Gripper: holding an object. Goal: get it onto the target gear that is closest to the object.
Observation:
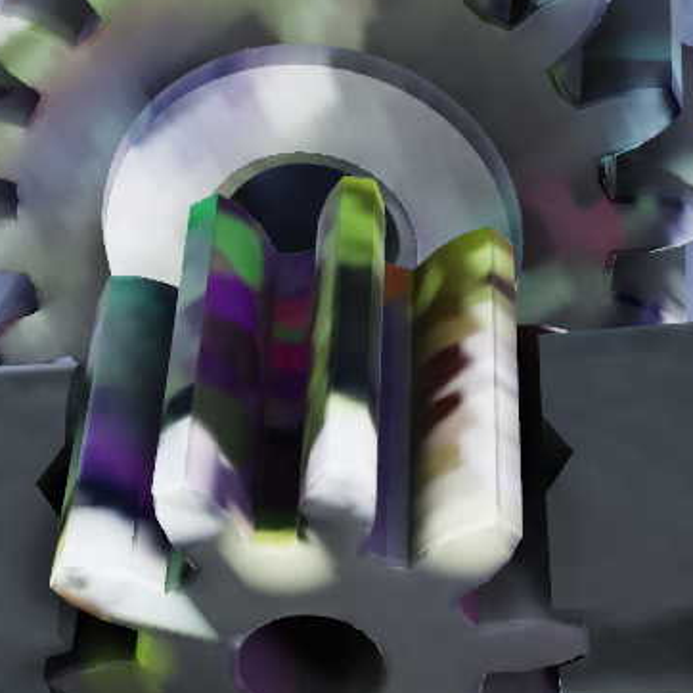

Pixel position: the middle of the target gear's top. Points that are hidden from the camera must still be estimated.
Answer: (306, 251)

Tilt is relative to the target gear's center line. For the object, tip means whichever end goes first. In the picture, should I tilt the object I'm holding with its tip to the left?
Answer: No

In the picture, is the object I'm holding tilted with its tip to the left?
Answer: Yes

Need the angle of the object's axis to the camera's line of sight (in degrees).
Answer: 40.8

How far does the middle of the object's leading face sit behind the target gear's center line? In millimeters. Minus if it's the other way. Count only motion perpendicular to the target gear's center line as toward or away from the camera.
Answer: +2.7

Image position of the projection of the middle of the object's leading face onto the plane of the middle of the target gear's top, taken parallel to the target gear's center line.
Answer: (343, 296)

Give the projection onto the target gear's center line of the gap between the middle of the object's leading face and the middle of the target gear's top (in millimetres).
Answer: 8.7

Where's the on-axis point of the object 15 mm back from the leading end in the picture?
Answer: (317, 538)

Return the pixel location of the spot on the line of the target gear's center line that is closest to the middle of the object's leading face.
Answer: (288, 321)

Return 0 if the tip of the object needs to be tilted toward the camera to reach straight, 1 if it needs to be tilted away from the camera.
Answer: 1

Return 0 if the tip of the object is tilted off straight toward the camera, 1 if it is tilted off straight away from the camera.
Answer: 0

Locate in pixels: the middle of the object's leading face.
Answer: (327, 367)

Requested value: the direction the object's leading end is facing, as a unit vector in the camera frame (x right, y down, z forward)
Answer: [0.08, -0.66, 0.75]
